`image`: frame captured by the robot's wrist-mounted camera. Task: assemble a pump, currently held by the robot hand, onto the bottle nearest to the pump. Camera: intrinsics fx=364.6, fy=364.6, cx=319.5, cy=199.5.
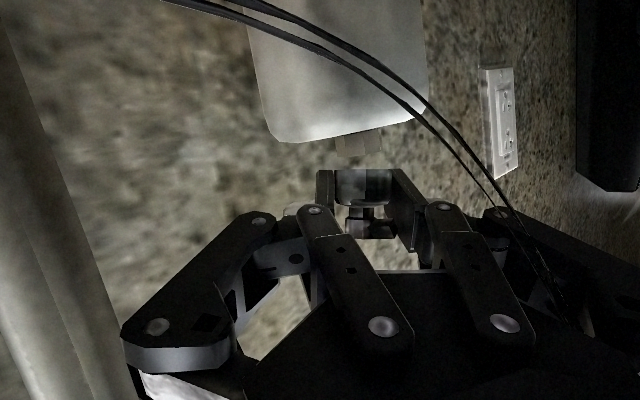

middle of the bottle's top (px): (360, 153)
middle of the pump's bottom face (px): (362, 168)
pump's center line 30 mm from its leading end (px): (360, 235)
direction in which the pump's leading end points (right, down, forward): [0.03, -1.00, -0.08]
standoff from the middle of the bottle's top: 7.6 mm
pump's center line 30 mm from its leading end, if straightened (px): (371, 232)
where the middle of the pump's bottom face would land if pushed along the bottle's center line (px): (360, 151)

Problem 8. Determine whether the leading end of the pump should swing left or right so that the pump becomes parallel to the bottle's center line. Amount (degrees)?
left, 10°

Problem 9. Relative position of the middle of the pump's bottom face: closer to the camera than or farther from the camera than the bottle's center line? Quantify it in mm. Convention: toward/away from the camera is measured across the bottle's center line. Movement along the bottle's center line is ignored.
Hard to tell from this view: somewhere between 2.0 mm closer and 14.0 mm farther. I'd look again from closer, or from another side.

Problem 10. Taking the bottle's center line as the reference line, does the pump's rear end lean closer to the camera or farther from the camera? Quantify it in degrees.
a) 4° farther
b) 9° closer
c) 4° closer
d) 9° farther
b

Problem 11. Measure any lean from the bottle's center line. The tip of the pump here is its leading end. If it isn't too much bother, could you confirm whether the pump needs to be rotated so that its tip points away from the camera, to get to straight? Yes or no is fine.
No
